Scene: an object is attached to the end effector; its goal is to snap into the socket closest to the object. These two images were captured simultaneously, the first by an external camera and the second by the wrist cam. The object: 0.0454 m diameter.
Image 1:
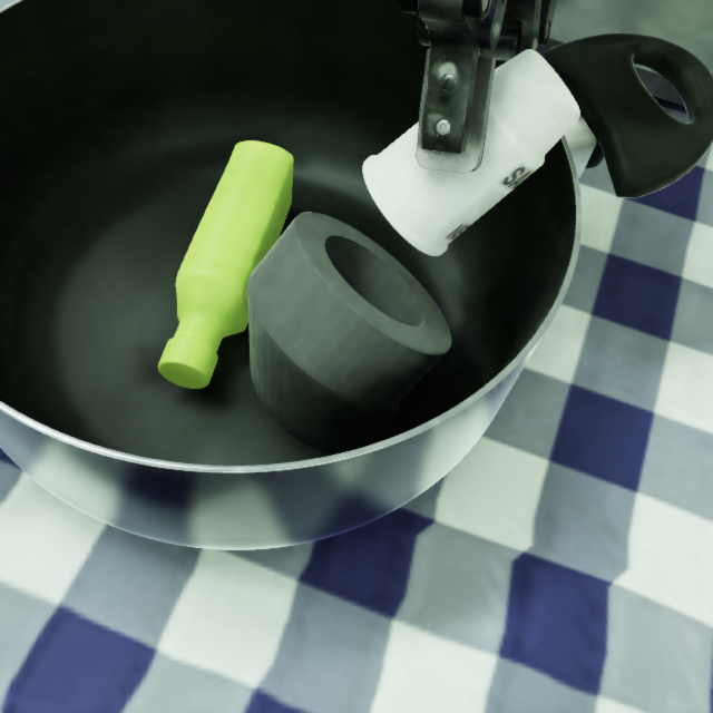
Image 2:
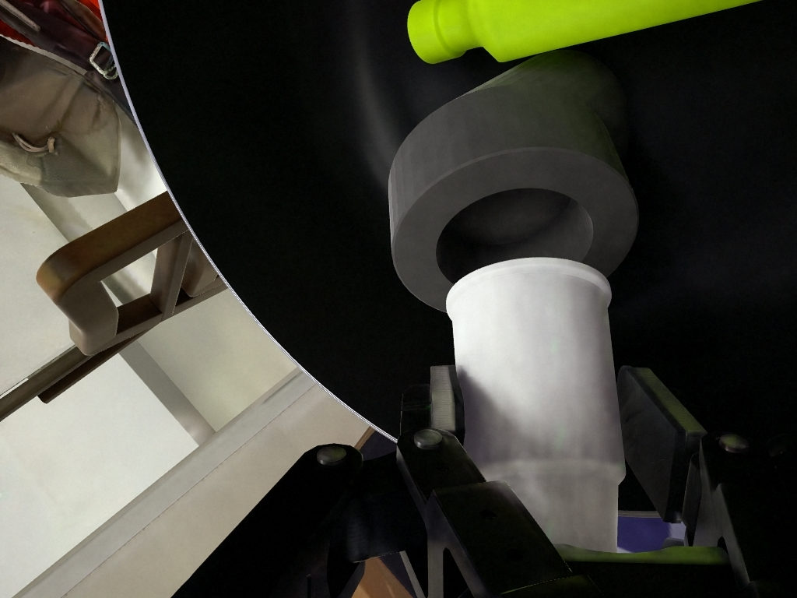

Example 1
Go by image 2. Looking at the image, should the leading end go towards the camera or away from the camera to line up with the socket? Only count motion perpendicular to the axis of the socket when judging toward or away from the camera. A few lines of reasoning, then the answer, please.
Image 2: leading end at (526, 298), socket at (513, 247)
Image 1: leading end at (404, 207), socket at (376, 279)
Let g be the gap along the axis, d the offset away from image 2's camera, and s the offset to the right in image 2
s ≈ 0.4 mm
In image 2 it looks 14.9 mm out along the axis: 0.75 g + 0.67 d = 14.9
In image 1 it looks -10.1 mm across the axis (right is positive): 0.99 d - 0.1 s = -10.1
Solving: g = 28.9 mm, d = -10.2 mm
Answer: Away

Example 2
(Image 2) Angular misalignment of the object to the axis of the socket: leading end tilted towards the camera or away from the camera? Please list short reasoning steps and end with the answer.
If it were straight, the object would be seen about 53° from end-on
It's seen about 62° from end-on
Its tail end leans 62 - 53 = 9° away from the camera, so its leading end points towards the camera
Answer: Towards

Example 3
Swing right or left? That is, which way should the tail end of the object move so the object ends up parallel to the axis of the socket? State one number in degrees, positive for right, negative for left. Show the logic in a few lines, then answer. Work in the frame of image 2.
Leading end at (526, 298)
50 mm back along its center line: (543, 479)
If it were straight, that would be at (564, 466)
The difference has a component of 23.7 px left
At about 4.27 px/mm, that's 23.7 / 4.27 = 5.6 mm
Its tail end leans asin(5.6 / 50) = 6° that way, so its leading end points right
Answer: 6

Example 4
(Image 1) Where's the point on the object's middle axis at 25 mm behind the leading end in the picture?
(454, 165)

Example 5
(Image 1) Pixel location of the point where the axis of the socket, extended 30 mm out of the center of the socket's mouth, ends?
(425, 223)

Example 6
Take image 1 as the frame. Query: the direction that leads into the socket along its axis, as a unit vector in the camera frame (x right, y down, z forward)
[-0.62, 0.68, 0.40]

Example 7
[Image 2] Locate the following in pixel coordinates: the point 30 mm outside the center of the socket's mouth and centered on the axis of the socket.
(530, 321)

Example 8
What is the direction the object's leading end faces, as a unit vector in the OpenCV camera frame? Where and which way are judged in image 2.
[0.01, -0.88, 0.47]

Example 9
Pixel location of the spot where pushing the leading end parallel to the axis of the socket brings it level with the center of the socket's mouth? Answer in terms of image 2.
(510, 226)

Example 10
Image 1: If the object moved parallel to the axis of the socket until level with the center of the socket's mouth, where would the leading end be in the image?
(356, 263)
